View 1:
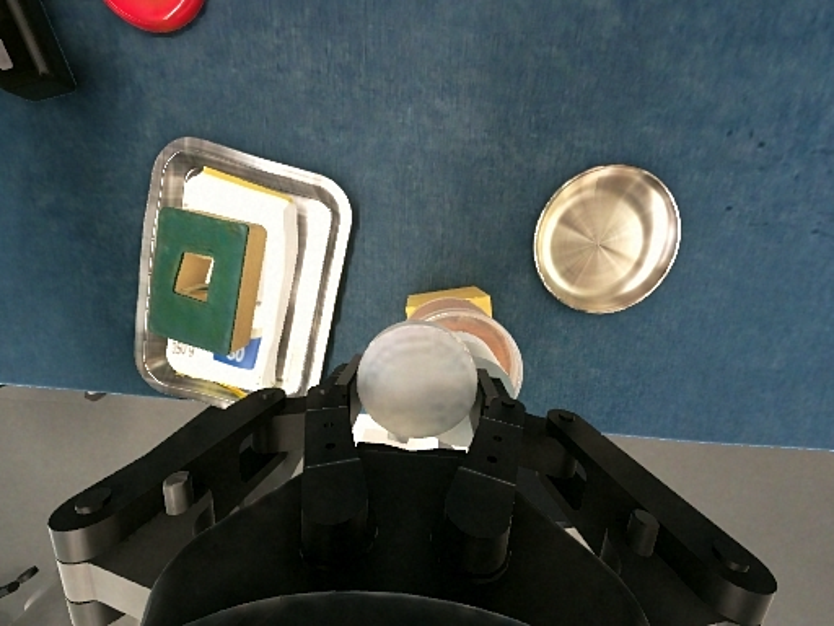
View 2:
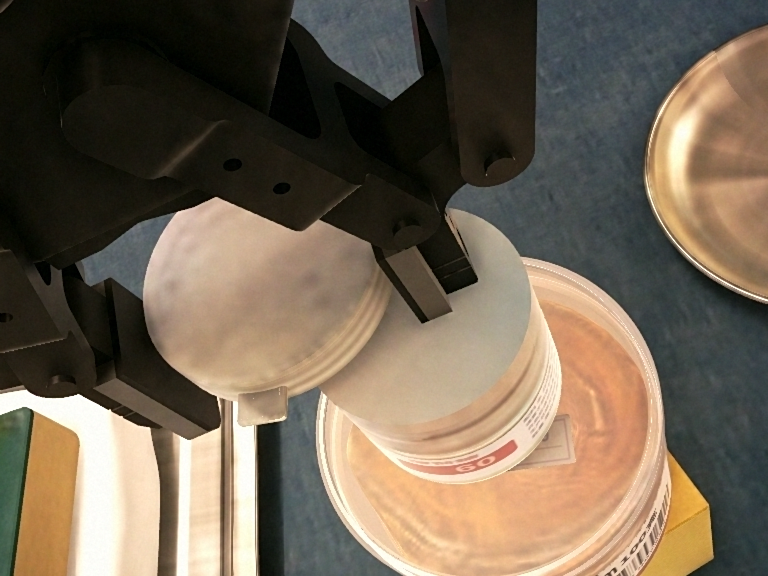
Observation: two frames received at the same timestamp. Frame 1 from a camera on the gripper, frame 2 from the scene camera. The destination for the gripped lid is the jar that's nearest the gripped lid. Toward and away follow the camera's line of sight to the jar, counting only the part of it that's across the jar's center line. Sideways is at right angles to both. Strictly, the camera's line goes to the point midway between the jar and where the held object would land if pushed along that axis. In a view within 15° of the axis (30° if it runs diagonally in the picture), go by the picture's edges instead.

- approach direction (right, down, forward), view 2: [0.31, 0.45, 0.84]
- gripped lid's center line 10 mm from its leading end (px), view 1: [416, 384]
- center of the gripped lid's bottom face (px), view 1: [417, 375]
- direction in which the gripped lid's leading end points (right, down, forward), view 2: [0.33, 0.45, 0.83]
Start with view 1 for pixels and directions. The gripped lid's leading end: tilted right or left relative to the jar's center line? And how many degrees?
1° right
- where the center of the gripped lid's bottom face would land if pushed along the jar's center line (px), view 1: [417, 371]
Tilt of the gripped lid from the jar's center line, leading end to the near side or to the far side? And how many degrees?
1° to the far side
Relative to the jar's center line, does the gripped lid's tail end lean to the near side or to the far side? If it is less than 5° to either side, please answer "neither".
neither
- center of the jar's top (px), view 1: [465, 402]
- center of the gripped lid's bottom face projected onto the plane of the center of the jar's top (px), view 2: [285, 295]
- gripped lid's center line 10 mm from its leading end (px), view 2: [255, 263]
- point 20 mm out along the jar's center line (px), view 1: [473, 426]
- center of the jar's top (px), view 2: [410, 309]
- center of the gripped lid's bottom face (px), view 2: [277, 285]
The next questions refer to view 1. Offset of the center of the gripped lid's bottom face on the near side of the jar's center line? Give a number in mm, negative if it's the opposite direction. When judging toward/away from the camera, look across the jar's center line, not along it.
+20
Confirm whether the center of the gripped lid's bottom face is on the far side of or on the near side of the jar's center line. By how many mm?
20 mm to the near side
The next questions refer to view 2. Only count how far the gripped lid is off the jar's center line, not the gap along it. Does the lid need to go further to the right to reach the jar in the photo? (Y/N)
Y
